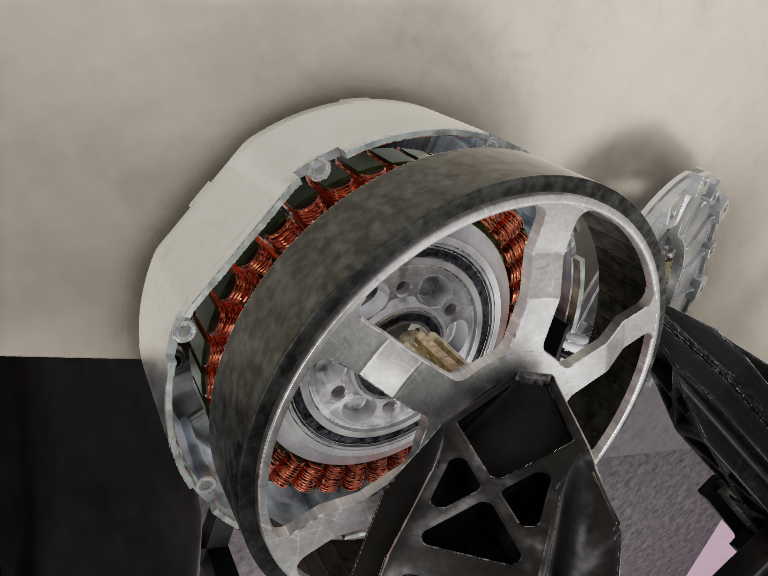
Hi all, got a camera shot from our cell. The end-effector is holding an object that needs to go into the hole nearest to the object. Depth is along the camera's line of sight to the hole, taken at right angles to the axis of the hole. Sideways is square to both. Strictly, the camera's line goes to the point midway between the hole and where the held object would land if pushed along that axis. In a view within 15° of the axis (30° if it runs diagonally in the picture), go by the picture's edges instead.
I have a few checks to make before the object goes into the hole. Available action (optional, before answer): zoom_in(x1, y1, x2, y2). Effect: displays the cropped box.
zoom_in(330, 250, 510, 430)
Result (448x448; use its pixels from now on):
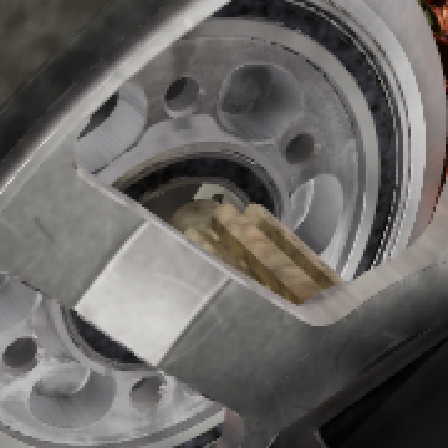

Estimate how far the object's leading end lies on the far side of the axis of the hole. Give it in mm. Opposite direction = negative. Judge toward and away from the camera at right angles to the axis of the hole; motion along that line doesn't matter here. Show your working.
Leading end at (193, 230), hole at (176, 263)
Gap along the axis ≈ 2.0 mm
Pushed straight in, it lands at (180, 218)
Its miss has a component of 28.9 px closer to the camera
Scale that way ≈ 8.58 px/mm
Offset = 28.9 / 8.58 = 3.4 mm
Final answer: -3.4

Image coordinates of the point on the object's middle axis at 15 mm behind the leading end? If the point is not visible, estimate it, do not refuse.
(298, 335)

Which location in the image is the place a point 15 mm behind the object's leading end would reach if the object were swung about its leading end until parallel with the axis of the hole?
(296, 334)
